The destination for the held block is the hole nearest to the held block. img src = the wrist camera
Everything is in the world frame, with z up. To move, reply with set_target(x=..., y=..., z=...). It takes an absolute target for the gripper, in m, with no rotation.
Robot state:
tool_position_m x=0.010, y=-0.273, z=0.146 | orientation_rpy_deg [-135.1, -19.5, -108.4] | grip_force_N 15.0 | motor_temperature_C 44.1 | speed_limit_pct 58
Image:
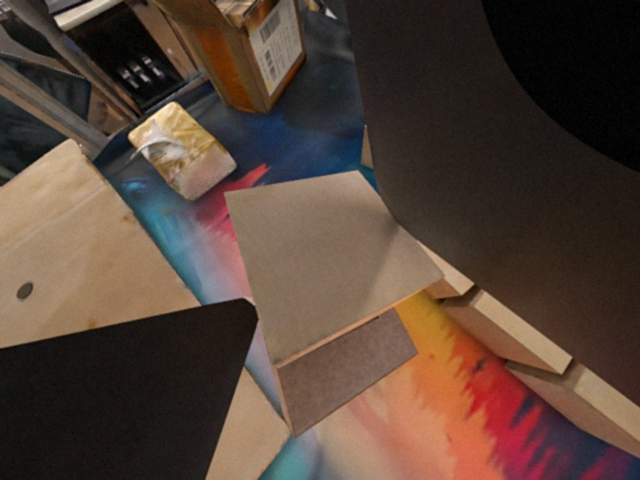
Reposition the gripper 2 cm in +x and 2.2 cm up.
set_target(x=0.030, y=-0.273, z=0.168)
